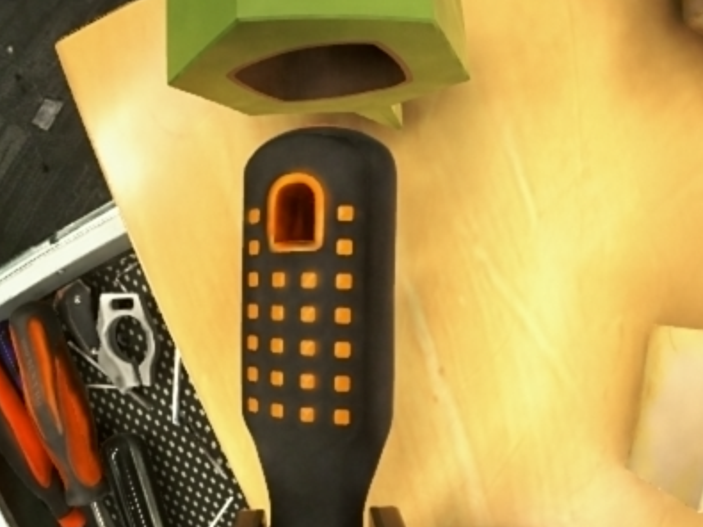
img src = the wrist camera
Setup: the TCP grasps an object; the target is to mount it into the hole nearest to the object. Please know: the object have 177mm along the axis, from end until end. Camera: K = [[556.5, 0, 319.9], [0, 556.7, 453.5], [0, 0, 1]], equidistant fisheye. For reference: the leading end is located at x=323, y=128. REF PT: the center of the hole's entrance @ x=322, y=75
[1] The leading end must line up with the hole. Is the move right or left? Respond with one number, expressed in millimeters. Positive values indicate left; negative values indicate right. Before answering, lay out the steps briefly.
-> Leading end at x=323, y=128, hole at x=322, y=75
Gap along the axis ≈ 13.3 mm
Pushed straight in, it lands at x=320, y=70
Its miss has a component of 1.9 px left
Scale that way ≈ 4.78 px/mm
Offset = 1.9 / 4.78 = 0.4 mm
=> -0.4

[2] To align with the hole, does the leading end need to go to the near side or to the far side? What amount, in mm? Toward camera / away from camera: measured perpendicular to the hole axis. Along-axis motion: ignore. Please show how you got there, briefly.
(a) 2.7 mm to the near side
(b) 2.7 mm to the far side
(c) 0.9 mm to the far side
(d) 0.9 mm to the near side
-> Leading end at x=323, y=128, hole at x=322, y=75
Gap along the axis ≈ 13.3 mm
Pushed straight in, it lands at x=320, y=70
Its miss has a component of 4.4 px to the near side
Scale that way ≈ 1.63 px/mm
Offset = 4.4 / 1.63 = 2.7 mm
=> b

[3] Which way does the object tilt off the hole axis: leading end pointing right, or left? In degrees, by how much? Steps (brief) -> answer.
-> Leading end at x=323, y=128
50 mm back along its center line: x=322, y=364
If it were straight, that would be at x=336, y=363
The difference has a component of 14.7 px left
At about 4.8 px/mm, that's 14.7 / 4.8 = 3.1 mm
Its back end leans asin(3.1 / 50) = 4° that way, so its leading end points right
=> Right, 4°

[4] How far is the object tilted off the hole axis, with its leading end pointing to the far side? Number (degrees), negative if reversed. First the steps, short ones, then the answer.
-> If it were straight, the object would be seen about 74° from end-on
It's seen about 73° from end-on
Its back end leans 74 - 73 = 1° to the near side, so its leading end points to the far side
=> 1
